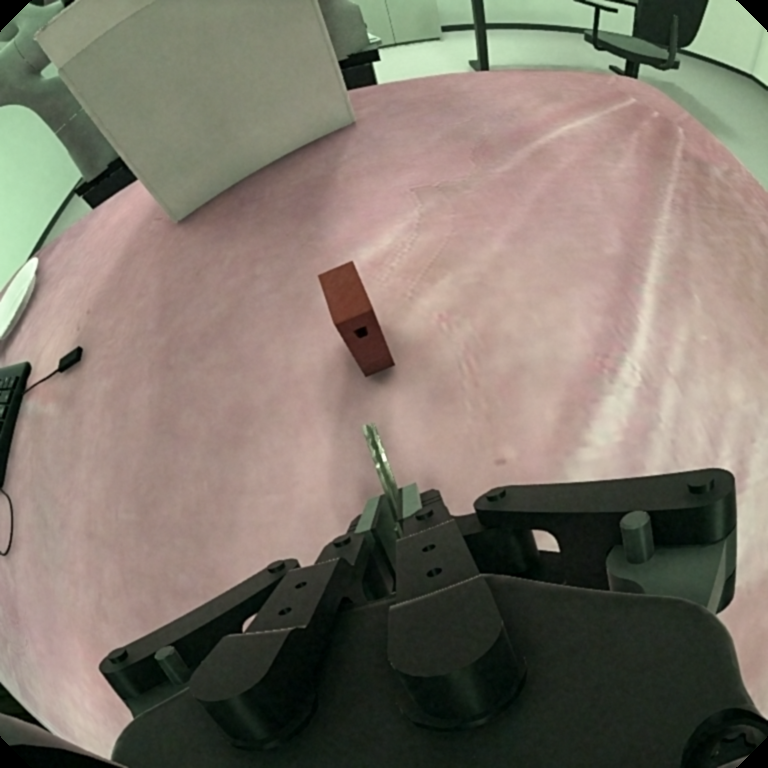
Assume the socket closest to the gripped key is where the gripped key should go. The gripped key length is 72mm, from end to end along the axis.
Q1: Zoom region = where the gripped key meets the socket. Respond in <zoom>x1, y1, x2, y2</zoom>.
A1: <zoom>250, 290, 490, 530</zoom>
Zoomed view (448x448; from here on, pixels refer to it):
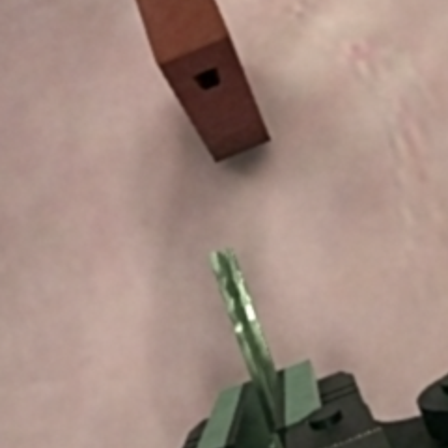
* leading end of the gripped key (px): (221, 250)
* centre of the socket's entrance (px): (208, 79)
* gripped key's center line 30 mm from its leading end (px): (269, 385)
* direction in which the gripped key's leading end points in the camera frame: [-0.33, -0.87, 0.35]
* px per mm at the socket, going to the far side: 2.5
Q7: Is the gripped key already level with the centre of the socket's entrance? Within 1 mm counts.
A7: no
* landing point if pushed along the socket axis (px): (174, 115)
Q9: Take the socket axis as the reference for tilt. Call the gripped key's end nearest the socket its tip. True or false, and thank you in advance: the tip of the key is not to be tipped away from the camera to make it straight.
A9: False
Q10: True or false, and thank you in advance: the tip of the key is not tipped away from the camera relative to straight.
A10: True
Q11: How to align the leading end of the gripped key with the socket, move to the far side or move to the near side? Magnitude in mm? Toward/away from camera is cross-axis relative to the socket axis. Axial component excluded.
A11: near side, 9.0 mm
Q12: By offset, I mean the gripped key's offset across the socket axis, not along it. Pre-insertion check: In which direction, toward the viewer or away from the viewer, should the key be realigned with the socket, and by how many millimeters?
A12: Toward the viewer, 9.0 mm
